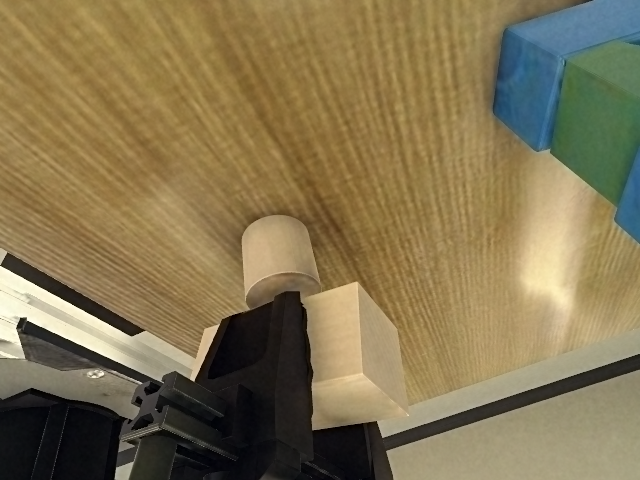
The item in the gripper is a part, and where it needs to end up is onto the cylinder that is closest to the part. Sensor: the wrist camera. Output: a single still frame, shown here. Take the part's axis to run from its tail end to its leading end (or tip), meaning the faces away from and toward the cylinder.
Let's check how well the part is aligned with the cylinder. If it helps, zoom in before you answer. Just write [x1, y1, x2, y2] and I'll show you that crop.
[120, 140, 460, 480]
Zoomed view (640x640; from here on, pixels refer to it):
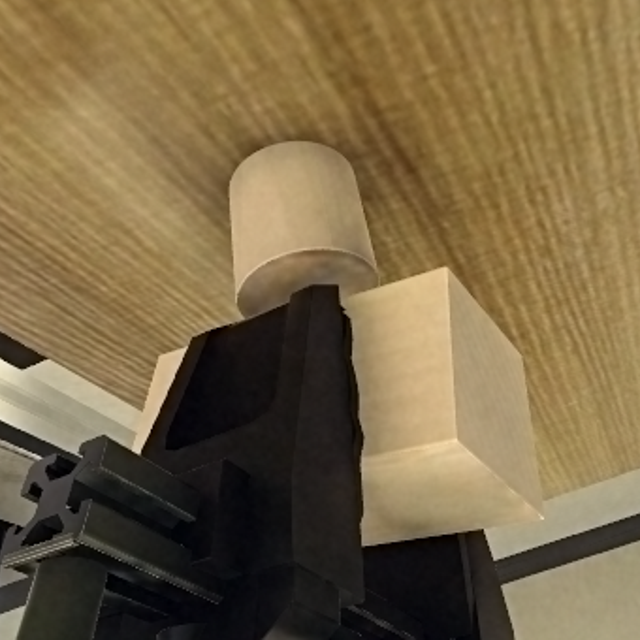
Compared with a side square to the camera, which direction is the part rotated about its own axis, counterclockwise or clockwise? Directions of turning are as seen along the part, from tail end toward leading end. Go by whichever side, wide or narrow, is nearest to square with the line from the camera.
counterclockwise
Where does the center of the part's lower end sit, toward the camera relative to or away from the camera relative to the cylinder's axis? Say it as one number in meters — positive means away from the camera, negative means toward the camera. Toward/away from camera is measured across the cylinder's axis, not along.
0.000
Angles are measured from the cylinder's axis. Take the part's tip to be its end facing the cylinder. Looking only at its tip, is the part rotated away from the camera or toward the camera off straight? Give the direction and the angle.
Away from the camera, 2°
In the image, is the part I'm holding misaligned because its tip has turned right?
Yes
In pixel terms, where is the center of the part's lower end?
(336, 354)
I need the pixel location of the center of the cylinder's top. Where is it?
(309, 295)
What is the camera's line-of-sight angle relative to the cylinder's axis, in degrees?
55 degrees
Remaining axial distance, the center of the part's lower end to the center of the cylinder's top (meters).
0.014 m
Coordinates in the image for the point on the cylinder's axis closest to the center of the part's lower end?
(318, 357)
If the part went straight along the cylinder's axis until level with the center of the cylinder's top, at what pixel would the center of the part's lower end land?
(325, 293)
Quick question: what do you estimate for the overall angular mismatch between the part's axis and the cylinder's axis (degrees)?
14 degrees
